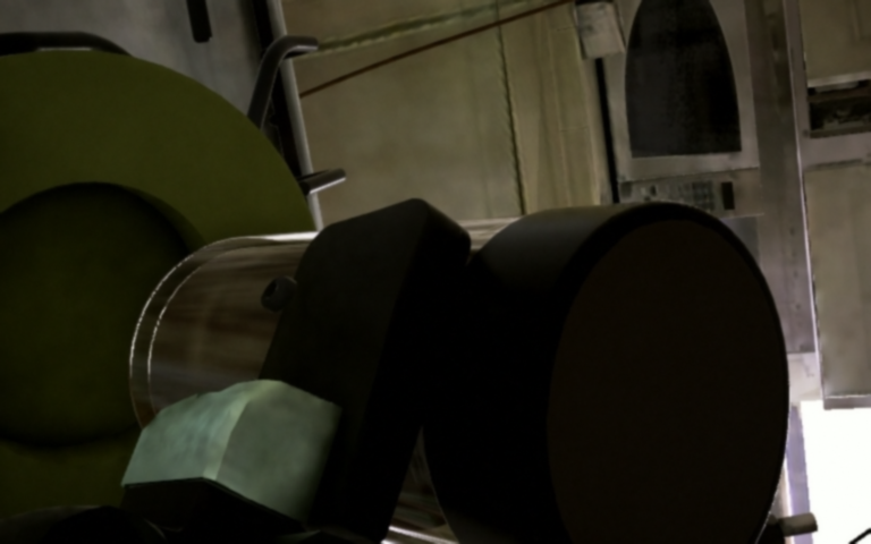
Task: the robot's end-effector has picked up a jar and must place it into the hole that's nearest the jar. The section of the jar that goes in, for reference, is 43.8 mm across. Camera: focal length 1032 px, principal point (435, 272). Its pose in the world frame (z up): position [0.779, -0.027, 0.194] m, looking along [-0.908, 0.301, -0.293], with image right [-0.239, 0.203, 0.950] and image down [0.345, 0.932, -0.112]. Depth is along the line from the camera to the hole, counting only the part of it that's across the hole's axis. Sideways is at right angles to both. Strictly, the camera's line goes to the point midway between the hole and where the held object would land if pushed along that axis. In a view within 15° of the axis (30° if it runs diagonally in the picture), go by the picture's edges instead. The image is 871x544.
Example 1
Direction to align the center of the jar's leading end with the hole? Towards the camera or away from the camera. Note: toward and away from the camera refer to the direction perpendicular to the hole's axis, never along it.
towards

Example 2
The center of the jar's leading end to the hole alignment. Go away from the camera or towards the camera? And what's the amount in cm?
towards, 2.19 cm

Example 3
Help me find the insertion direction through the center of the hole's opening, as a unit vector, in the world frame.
[-0.62, 0.00, -0.78]

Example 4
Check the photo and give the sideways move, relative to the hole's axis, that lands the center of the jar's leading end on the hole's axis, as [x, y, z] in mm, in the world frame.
[14.7, -12.4, -11.6]

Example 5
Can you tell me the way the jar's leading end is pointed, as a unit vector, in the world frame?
[-0.53, 0.11, -0.84]

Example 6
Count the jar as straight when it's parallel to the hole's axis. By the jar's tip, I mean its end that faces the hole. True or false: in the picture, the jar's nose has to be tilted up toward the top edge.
True

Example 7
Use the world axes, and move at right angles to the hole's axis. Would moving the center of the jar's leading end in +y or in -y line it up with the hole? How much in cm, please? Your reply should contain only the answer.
-y, 1.24 cm
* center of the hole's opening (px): (94, 325)
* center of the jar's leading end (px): (243, 363)
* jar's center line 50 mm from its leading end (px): (429, 383)
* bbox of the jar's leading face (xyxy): [125, 239, 345, 488]
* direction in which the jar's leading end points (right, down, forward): [-0.65, 0.01, 0.76]
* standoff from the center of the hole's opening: 1.30 cm
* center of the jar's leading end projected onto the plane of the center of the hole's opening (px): (212, 349)
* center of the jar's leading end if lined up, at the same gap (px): (121, 338)
